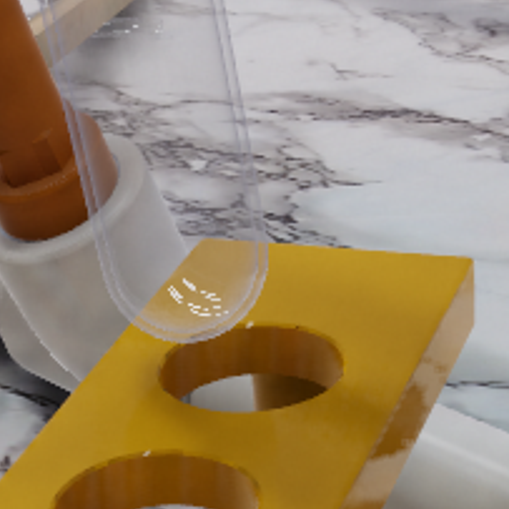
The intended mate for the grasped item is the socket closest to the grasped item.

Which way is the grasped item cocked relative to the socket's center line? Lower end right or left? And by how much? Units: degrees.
right, 7 deg
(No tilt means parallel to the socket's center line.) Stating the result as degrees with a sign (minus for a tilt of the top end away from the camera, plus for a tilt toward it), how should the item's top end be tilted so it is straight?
+11°
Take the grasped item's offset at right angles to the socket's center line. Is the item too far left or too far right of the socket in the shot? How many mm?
Left, 6 mm
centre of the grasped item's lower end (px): [201, 338]
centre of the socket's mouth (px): [251, 365]
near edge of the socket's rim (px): [256, 410]
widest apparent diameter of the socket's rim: 183 px
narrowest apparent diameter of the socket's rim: 86 px
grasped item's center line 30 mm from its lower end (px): [145, 71]
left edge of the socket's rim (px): [159, 373]
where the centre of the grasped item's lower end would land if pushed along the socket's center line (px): [203, 364]
